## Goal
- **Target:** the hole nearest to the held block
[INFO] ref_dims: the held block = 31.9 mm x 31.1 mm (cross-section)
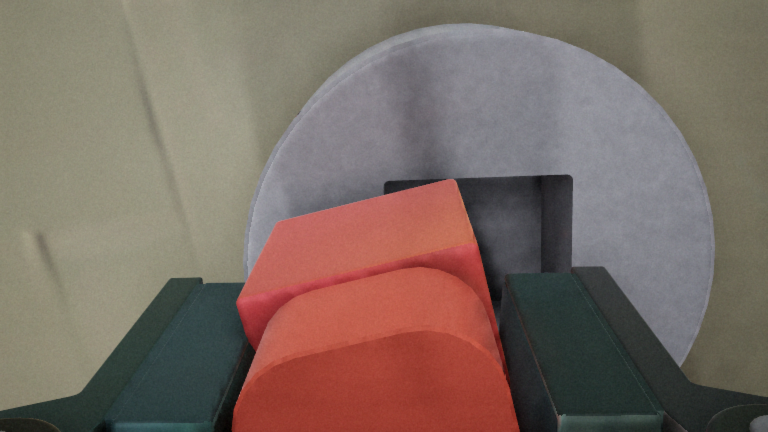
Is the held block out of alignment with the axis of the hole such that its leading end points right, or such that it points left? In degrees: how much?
right, 1 deg
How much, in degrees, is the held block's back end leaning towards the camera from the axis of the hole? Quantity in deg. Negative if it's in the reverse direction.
0
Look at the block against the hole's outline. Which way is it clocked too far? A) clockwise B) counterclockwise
B
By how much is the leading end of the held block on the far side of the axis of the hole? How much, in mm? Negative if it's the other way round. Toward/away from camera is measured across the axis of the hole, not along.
-3.4
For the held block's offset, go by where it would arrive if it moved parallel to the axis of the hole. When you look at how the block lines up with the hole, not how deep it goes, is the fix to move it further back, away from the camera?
Yes
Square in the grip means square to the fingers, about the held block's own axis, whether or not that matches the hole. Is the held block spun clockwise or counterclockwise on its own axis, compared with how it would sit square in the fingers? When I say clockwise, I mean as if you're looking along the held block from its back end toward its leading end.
counterclockwise
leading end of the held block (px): [387, 288]
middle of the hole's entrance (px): [479, 270]
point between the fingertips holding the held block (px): [388, 331]
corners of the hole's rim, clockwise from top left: [383, 181], [573, 174], [570, 355], [389, 361]
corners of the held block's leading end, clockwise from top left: [273, 222], [455, 177], [497, 352], [323, 392]
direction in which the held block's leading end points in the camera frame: [0.01, -0.24, 0.97]
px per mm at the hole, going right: 5.5
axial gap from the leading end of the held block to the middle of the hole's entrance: 11.1 mm
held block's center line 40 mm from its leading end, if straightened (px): [388, 390]
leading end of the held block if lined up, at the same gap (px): [486, 289]
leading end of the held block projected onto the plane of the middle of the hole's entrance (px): [387, 268]
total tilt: 1 deg
